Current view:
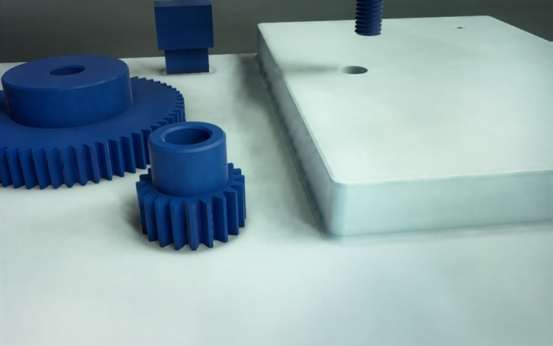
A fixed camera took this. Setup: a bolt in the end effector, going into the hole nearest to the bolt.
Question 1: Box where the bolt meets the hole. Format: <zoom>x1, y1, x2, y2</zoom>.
<zoom>310, 0, 440, 130</zoom>
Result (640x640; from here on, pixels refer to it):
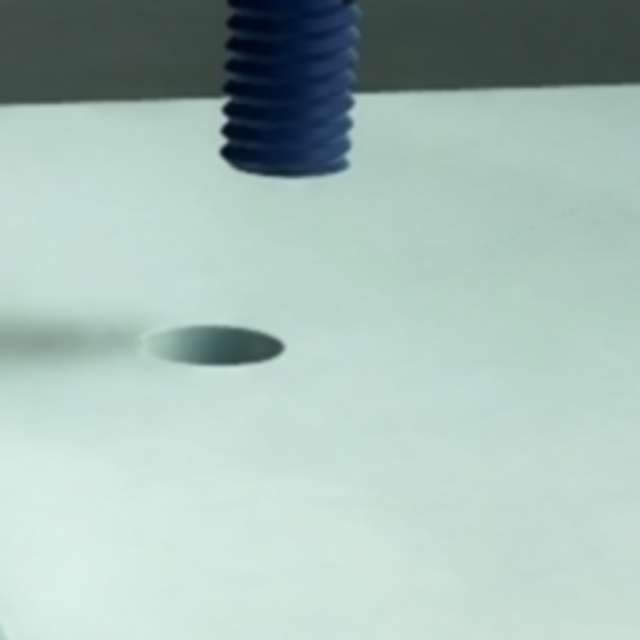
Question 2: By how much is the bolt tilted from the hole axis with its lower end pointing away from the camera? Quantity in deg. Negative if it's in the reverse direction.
1
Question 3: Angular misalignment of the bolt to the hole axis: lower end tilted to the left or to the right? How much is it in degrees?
0°
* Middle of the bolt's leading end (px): (284, 162)
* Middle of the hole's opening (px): (211, 343)
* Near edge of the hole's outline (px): (209, 364)
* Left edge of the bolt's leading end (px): (217, 161)
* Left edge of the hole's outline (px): (140, 341)
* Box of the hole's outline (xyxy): [140, 324, 282, 364]
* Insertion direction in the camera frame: [0.01, 0.90, 0.45]
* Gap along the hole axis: 11.5 mm
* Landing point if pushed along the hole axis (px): (272, 344)
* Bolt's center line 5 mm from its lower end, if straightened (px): (289, 80)
